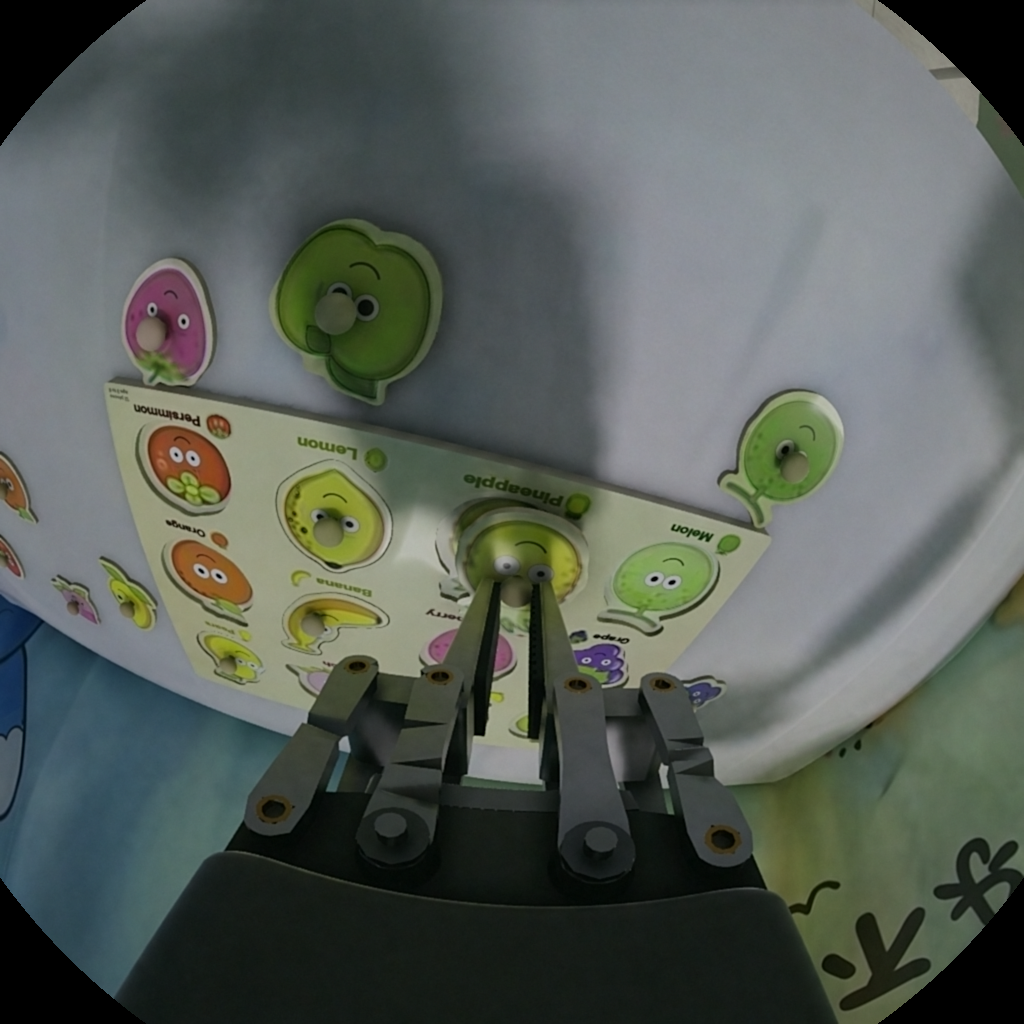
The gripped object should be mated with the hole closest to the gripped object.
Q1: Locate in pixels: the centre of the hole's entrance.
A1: x=495, y=563

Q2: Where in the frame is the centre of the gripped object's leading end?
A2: x=518, y=576

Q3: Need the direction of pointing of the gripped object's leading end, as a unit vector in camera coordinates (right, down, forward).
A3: [0.06, -0.55, 0.83]

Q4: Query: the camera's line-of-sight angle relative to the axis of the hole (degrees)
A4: 43°

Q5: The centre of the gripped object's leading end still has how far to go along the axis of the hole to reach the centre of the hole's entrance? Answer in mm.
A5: 9.8 mm

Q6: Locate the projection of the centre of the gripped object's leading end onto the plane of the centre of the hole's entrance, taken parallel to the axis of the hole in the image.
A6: x=518, y=559

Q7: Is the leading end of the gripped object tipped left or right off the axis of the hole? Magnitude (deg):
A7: right, 4°

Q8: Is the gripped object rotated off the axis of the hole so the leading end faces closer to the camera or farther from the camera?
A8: farther

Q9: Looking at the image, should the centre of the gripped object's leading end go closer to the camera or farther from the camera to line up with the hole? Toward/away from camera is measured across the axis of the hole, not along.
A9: farther

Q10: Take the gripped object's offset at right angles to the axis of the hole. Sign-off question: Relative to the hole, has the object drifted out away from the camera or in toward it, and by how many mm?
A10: In toward the camera, 2.2 mm

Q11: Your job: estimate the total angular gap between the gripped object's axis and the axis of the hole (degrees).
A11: 4°
